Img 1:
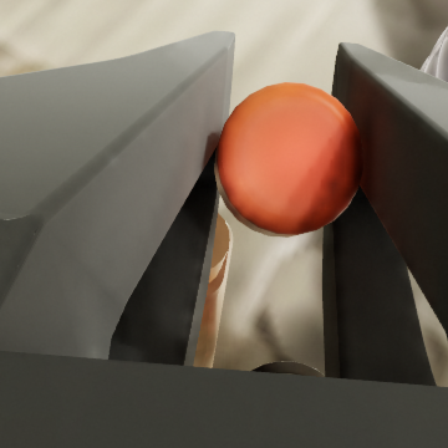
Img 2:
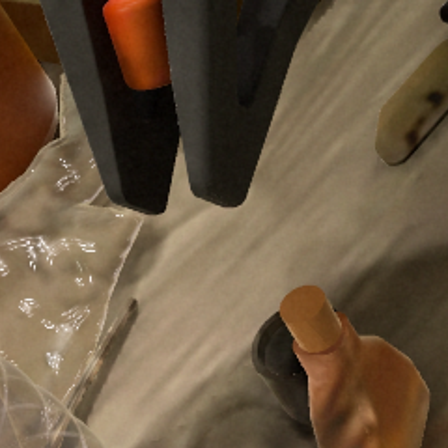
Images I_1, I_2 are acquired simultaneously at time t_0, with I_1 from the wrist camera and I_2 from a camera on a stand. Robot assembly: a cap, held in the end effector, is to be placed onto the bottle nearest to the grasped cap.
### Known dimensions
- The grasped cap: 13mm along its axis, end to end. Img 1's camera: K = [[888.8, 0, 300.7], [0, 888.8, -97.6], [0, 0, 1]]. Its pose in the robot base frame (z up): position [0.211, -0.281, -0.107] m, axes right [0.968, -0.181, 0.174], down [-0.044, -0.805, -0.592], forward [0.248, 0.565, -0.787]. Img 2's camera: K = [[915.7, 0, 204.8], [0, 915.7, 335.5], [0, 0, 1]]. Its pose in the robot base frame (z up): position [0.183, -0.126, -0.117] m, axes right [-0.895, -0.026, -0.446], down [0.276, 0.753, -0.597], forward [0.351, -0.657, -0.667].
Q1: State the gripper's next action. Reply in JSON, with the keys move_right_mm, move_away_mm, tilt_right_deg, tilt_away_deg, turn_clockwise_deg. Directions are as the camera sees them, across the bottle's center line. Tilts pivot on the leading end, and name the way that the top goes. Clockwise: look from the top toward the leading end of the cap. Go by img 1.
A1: {"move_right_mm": -6.3, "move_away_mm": 6.1, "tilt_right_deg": 0, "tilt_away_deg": 18, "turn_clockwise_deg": 0}
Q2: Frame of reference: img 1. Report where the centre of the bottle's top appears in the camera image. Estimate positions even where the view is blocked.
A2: (197, 238)
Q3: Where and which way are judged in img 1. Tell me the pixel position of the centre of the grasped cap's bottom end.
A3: (281, 165)
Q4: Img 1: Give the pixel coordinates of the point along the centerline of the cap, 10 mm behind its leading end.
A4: (289, 158)
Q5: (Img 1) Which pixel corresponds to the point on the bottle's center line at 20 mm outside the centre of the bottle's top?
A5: (210, 191)
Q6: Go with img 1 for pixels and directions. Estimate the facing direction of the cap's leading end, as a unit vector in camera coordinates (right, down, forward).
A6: [-0.08, 0.34, 0.94]
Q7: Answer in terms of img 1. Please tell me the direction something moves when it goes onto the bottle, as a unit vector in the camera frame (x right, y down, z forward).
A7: [-0.17, 0.59, 0.79]
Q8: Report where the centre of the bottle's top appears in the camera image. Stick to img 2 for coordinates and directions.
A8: (301, 303)
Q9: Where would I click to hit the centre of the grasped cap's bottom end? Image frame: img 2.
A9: (165, 76)
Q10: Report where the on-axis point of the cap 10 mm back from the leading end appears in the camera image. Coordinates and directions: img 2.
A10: (144, 14)
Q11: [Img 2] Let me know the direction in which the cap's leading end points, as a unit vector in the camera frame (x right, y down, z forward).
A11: [0.29, 0.81, 0.51]
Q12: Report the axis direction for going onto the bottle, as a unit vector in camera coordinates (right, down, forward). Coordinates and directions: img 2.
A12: [0.45, 0.60, 0.67]
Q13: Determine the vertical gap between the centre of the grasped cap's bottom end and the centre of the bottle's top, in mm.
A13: 50.3
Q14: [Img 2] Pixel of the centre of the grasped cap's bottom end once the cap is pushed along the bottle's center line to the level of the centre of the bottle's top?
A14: (286, 277)
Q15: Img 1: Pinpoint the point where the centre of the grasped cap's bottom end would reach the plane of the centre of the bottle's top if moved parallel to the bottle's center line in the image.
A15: (224, 296)
